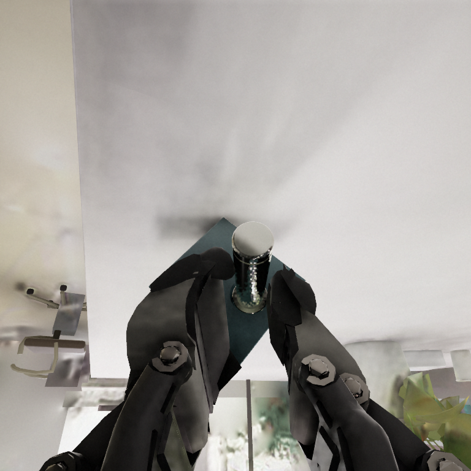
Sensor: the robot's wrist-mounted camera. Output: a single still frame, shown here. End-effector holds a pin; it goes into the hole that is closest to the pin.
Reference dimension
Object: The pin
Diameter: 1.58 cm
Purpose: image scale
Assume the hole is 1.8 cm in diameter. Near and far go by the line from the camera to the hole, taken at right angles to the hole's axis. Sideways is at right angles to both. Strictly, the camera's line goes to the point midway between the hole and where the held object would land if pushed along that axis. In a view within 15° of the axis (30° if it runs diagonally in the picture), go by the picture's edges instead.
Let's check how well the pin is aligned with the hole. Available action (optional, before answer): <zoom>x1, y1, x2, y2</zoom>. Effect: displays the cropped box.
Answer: <zoom>160, 230, 290, 360</zoom>
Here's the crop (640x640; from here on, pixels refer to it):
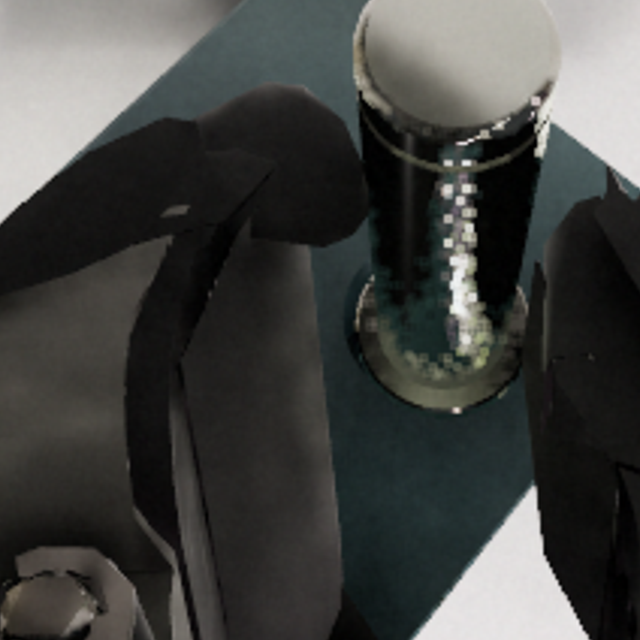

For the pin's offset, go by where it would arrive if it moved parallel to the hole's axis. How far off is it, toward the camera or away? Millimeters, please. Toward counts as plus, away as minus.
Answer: +6.7 mm

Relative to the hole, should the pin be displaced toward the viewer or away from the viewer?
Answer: Away from the viewer

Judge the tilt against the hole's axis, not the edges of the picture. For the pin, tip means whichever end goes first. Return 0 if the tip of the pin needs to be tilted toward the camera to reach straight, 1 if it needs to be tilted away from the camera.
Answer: 0

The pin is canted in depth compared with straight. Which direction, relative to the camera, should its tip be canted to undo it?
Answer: Toward the camera

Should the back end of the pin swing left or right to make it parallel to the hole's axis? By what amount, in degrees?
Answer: Right, 5 degrees

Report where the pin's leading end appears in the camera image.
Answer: (442, 333)

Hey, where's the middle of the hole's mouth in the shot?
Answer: (428, 318)

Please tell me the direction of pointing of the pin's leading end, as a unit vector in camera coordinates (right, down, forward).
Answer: [0.03, 0.47, 0.88]

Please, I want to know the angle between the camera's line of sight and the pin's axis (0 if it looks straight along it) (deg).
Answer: 16 degrees

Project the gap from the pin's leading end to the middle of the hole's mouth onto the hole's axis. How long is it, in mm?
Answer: 17.2 mm

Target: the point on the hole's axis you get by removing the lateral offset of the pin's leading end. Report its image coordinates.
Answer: (448, 261)

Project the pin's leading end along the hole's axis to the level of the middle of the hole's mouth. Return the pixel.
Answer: (423, 384)
